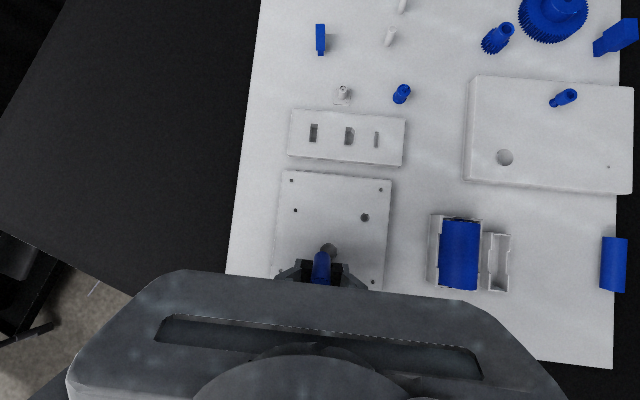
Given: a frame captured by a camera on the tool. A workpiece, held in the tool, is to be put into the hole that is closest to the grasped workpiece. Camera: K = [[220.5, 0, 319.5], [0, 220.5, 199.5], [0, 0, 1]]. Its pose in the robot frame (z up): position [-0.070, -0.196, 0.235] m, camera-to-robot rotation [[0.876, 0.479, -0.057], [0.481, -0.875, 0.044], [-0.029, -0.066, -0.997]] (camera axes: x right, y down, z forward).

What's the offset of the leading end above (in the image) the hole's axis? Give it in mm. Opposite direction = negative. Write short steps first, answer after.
Leading end at [322, 258], hole at [328, 252]
Gap along the axis ≈ 2.7 mm
Pushed straight in, it lands at [322, 258]
Its miss has a component of 6.2 px down in the image
Scale that way ≈ 1.03 px/mm
Offset = 6.2 / 1.03 = 6.0 mm
Answer: -6.0
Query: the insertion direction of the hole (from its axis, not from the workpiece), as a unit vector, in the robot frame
[0.00, 0.00, -1.00]
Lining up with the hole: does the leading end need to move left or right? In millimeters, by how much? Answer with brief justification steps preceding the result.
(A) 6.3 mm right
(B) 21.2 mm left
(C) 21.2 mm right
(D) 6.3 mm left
Leading end at [322, 258], hole at [328, 252]
Gap along the axis ≈ 2.7 mm
Pushed straight in, it lands at [322, 258]
Its miss has a component of 6.4 px left
Scale that way ≈ 1.02 px/mm
Offset = 6.4 / 1.02 = 6.3 mm
Answer: A
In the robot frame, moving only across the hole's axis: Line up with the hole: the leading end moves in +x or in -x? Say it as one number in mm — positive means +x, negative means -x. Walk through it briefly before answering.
Move right ≈ 6.3 mm, along [0.88, 0.48, 0.00]
Move down in the image ≈ -6.0 mm, along [0.48, -0.88, 0.00]
x: 6.3 × 0.88 + -6.0 × 0.48 = 2.7 mm
Answer: 2.7
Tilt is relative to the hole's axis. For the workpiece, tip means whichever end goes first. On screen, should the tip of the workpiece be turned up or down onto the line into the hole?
down
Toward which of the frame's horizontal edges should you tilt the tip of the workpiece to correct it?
Toward the bottom edge
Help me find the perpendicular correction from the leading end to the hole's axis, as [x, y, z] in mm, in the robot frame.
[2.6, 8.3, 0.0]
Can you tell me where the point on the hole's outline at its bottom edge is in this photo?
[328, 261]
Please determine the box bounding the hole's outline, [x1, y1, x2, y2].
[319, 243, 337, 260]
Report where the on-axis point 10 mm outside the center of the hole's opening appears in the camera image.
[328, 253]
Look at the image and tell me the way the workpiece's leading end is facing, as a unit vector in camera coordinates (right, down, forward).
[0.04, -0.18, 0.98]
